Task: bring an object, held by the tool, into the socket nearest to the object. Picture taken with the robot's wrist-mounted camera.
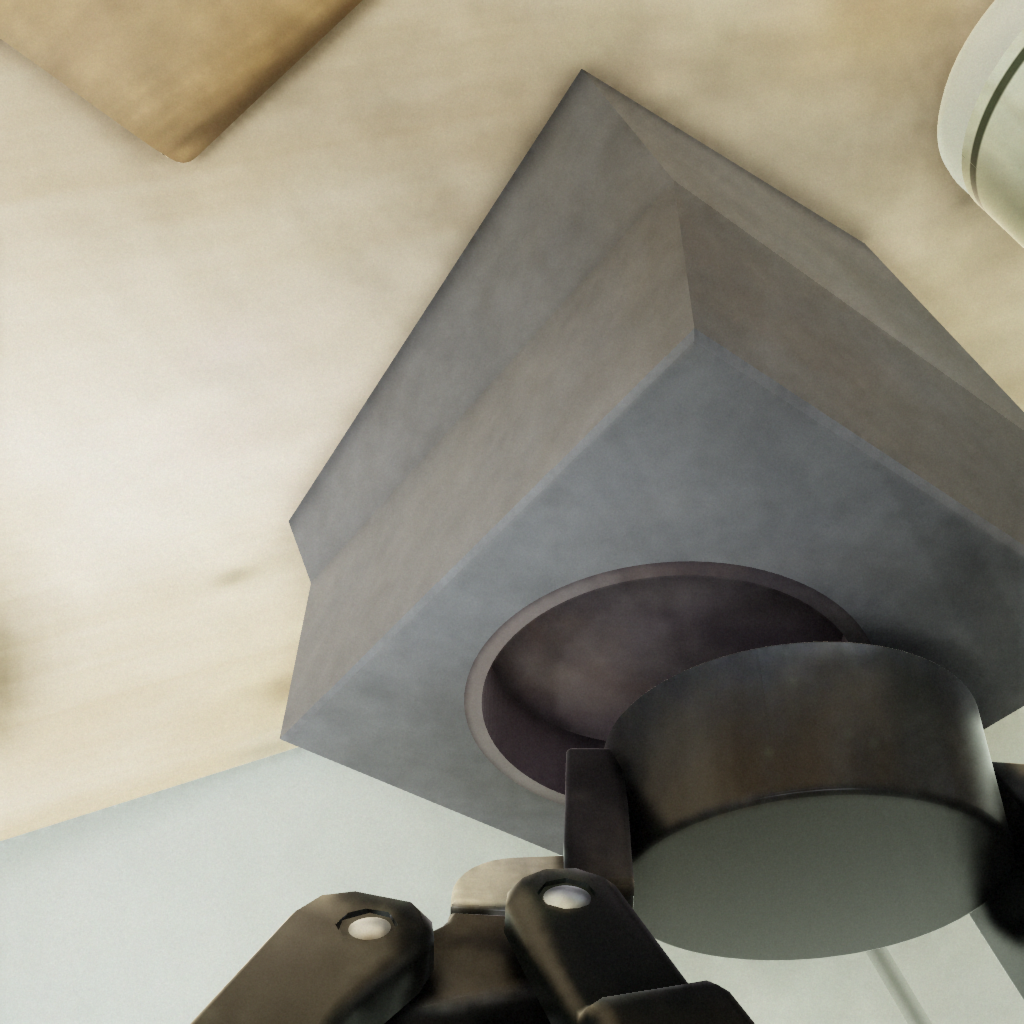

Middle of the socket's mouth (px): [668, 705]
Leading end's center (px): [786, 746]
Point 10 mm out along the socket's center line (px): [673, 766]
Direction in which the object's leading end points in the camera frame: [0.00, -0.75, 0.66]
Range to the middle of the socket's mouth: 17.1 cm
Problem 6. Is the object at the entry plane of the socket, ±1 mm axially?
No
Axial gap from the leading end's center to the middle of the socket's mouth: 6 mm
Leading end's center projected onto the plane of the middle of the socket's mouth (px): [780, 712]
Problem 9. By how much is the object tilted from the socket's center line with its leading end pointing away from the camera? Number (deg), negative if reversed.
-5
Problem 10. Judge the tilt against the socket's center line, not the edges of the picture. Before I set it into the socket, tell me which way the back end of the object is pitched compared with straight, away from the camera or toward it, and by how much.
Away from the camera by 5°
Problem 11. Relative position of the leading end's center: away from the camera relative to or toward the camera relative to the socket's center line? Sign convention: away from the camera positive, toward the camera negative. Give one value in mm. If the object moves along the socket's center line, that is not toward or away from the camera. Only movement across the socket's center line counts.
4
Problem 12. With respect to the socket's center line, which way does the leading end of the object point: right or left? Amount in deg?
1° left
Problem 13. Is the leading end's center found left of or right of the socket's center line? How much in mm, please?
15 mm right
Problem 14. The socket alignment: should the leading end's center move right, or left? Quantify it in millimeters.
15 mm left
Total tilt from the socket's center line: 5°
